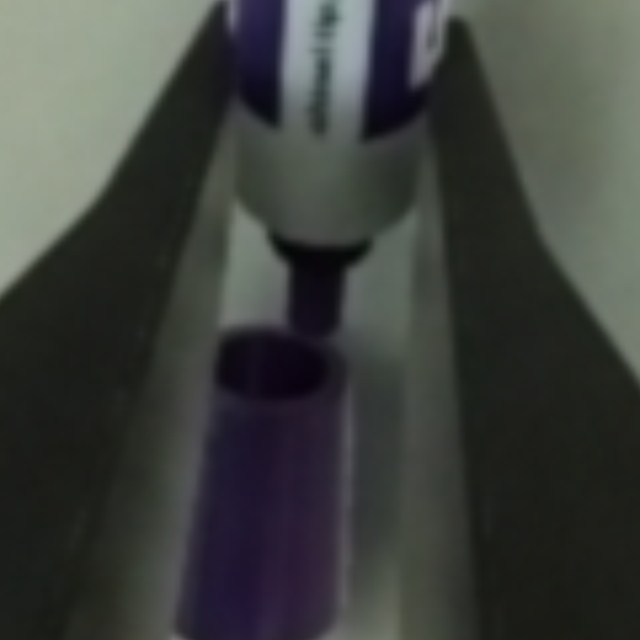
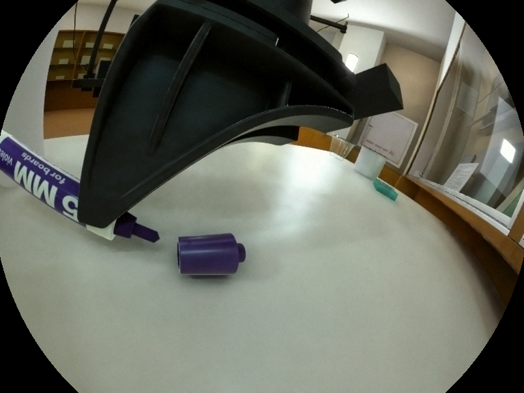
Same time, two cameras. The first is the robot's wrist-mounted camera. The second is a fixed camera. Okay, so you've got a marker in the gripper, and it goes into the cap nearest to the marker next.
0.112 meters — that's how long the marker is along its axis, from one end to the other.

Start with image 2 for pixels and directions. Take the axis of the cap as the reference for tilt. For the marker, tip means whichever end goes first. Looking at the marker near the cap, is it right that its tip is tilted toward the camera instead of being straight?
No
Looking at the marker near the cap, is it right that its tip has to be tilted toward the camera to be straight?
Yes
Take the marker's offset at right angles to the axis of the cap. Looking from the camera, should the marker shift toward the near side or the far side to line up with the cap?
Near side
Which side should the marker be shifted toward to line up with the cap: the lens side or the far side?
the lens side
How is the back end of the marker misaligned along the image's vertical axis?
Tilted up
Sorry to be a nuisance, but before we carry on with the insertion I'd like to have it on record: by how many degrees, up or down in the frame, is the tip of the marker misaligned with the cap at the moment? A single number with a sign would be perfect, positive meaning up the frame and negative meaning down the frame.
-18°
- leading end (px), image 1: [312, 330]
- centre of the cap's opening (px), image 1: [267, 366]
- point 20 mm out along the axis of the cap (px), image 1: [286, 161]
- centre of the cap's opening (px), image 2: [178, 255]
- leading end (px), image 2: [160, 238]
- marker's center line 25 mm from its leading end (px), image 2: [105, 215]
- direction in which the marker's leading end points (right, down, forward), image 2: [0.79, 0.39, 0.48]
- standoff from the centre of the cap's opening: 7 mm
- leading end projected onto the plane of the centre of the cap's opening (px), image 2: [177, 239]
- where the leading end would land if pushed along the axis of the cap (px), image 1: [305, 407]
